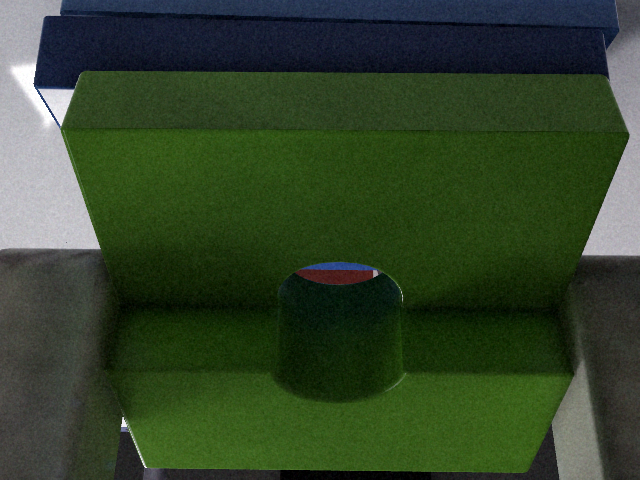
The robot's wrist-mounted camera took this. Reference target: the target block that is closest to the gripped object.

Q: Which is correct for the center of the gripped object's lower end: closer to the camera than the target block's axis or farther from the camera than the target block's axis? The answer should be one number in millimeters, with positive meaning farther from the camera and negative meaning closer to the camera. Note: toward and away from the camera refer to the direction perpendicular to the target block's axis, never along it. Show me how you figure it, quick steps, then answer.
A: Leading end at (338, 246), target block at (317, 205)
Gap along the axis ≈ 11.1 mm
Pushed straight on, it lands at (338, 175)
Its miss has a component of 29.6 px closer to the camera
Scale that way ≈ 2.61 px/mm
Offset = 29.6 / 2.61 = 11.3 mm
Answer: -11.3

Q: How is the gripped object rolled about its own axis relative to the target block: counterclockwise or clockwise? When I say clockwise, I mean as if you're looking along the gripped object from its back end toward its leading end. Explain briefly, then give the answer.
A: Across its leading end, its midline runs from (129, 245) to (548, 248)
Matched to the target block, that would run from (127, 240) to (546, 253)
So it's rolled about 2° counterclockwise
Answer: Counterclockwise

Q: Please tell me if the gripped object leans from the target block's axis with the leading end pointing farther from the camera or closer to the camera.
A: Farther

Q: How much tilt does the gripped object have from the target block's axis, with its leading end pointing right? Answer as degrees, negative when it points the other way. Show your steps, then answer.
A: Leading end at (338, 246)
10 mm back along its center line: (338, 304)
If it were straight, that would be at (338, 315)
The difference has a component of 0.2 px left
At about 7.41 px/mm, that's 0.2 / 7.41 = 0.0 mm
Its back end leans asin(0.0 / 10) = 0° that way
Answer: 0
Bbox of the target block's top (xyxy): [26, 84, 619, 273]
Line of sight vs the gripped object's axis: 49°
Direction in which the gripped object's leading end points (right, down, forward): [0.01, -0.75, 0.66]
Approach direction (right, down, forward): [0.01, -0.94, 0.34]
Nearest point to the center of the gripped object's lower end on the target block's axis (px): (317, 270)
